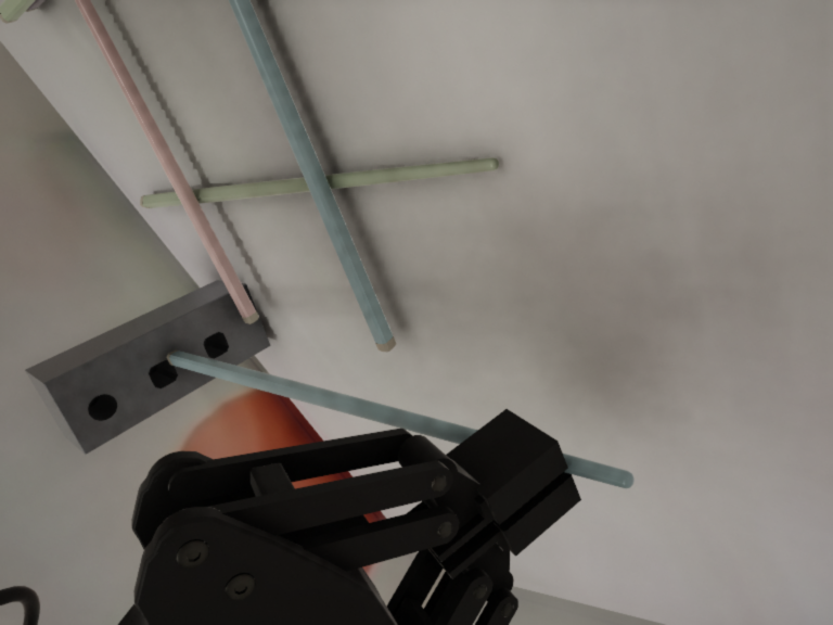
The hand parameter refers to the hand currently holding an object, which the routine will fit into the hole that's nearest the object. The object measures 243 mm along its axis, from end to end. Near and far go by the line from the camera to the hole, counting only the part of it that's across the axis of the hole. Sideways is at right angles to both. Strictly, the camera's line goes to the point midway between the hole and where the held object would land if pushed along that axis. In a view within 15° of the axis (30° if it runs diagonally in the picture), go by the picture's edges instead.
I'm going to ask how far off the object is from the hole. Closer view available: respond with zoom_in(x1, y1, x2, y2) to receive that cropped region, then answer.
zoom_in(140, 300, 250, 410)
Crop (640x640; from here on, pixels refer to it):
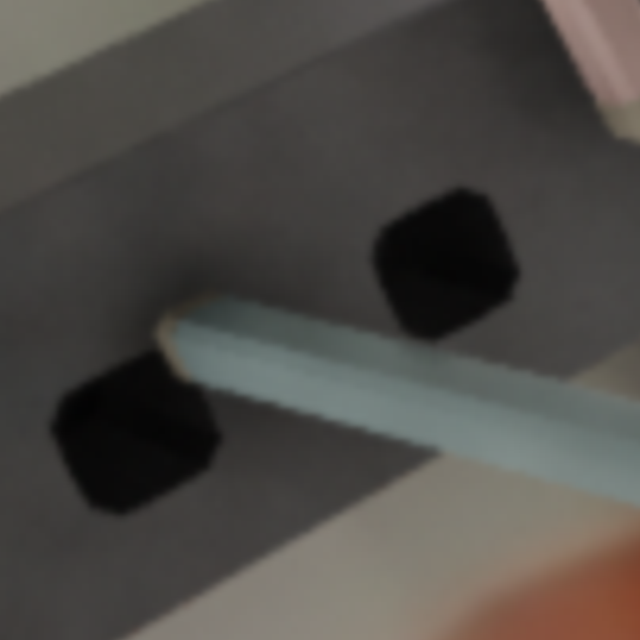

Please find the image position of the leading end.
(198, 335)

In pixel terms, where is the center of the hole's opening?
(137, 432)

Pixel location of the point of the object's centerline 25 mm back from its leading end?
(313, 366)

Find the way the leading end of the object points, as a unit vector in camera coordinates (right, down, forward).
[-0.69, -0.04, 0.72]

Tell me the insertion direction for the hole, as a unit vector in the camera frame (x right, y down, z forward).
[-0.72, -0.10, 0.69]

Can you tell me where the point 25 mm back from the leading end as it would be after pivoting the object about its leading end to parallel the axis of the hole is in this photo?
(326, 382)

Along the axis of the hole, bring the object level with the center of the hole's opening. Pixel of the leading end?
(193, 333)

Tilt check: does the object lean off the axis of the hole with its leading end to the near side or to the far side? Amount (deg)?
Far side, 3.8 degrees

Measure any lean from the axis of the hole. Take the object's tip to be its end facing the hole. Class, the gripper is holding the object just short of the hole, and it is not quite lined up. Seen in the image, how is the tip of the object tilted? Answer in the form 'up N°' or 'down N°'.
down 1.8°

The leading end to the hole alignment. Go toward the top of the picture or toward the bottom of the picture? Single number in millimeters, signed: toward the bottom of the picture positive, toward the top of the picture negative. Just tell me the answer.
10

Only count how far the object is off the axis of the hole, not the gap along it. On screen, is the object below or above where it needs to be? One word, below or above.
above
